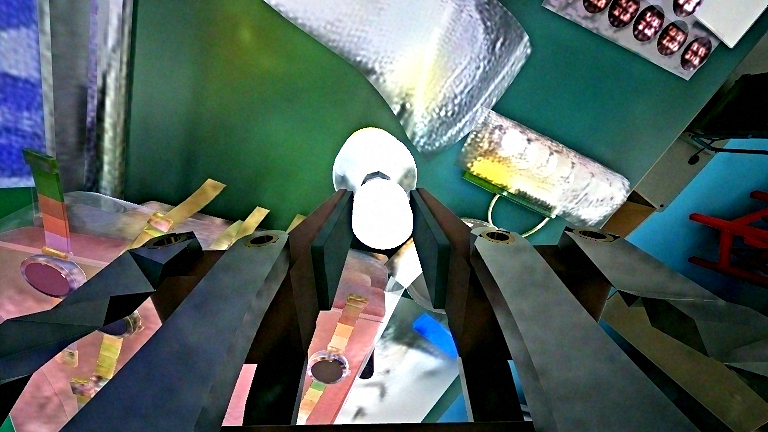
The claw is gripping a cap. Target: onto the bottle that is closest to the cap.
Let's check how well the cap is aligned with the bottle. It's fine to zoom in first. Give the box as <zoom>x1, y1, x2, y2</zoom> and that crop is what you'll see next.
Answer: <zoom>330, 120, 450, 240</zoom>
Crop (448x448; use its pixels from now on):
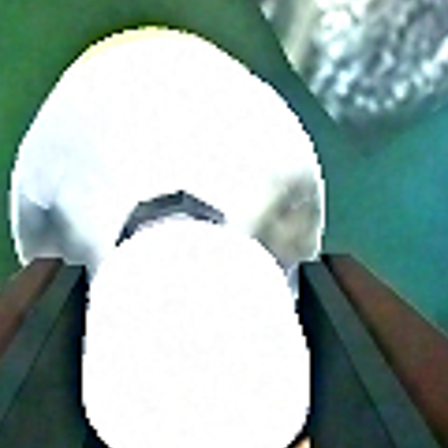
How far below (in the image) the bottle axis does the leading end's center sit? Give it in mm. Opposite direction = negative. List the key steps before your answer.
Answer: Leading end at (189, 316), bottle at (175, 269)
Gap along the axis ≈ 36.3 mm
Pushed straight on, it lands at (187, 254)
Its miss has a component of 14.9 px toward the top of the picture
Scale that way ≈ 5.49 px/mm
Offset = 14.9 / 5.49 = 2.7 mm
Answer: -2.7
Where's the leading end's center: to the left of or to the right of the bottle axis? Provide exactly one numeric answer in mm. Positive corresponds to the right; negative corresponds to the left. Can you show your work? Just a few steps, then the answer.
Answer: Leading end at (189, 316), bottle at (175, 269)
Gap along the axis ≈ 36.3 mm
Pushed straight on, it lands at (187, 254)
Its miss has a component of 12.6 px to the right
Scale that way ≈ 5.62 px/mm
Offset = 12.6 / 5.62 = 2.2 mm
Answer: 2.2
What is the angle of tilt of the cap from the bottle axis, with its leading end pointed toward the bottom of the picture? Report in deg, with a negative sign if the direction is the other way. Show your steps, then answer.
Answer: Leading end at (189, 316)
10 mm back along its center line: (190, 355)
If it were straight, that would be at (190, 340)
The difference has a component of 16.0 px toward the bottom of the picture
At about 7.46 px/mm, that's 16.0 / 7.46 = 2.1 mm
Its rear end leans asin(2.1 / 10) = 12° that way, so its leading end points toward the top of the picture
Answer: -12
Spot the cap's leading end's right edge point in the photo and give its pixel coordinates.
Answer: (292, 315)
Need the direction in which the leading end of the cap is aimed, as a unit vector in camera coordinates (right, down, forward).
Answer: [-0.02, -0.54, 0.84]
